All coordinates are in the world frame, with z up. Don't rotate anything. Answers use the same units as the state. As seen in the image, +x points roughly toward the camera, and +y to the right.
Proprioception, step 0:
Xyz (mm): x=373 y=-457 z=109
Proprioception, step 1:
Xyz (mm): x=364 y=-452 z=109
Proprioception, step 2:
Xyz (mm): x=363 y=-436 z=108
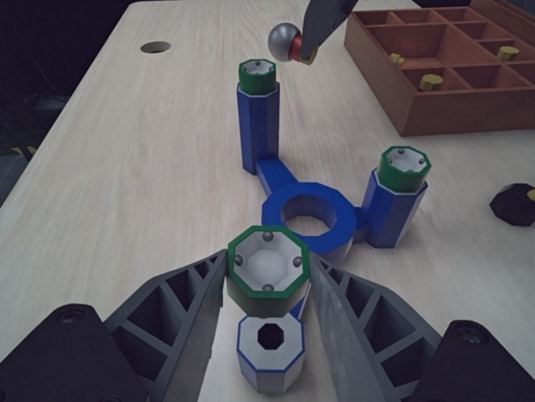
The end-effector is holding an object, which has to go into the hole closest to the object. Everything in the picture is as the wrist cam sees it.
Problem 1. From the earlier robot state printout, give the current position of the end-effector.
x=363 y=-436 z=108

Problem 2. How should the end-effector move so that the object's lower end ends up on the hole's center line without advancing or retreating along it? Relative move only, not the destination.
x=0 y=3 z=0

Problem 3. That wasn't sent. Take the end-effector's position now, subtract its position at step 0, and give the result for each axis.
x=-10 y=21 z=-1
